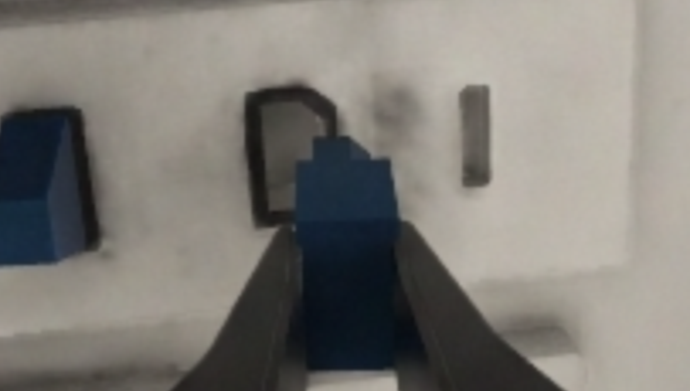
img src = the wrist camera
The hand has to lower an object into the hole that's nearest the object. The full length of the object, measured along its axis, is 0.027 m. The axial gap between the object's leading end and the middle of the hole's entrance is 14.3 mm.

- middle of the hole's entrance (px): (295, 156)
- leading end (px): (342, 189)
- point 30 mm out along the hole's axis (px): (320, 247)
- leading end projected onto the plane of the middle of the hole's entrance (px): (328, 151)
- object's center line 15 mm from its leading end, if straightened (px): (360, 237)

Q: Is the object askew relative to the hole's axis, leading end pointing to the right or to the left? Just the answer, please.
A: right

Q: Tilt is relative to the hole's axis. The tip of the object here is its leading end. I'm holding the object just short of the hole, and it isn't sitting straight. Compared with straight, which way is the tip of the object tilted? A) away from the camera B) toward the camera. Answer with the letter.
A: B

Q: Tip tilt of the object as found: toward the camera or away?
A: As found, the tip is tilted 2° toward the camera.
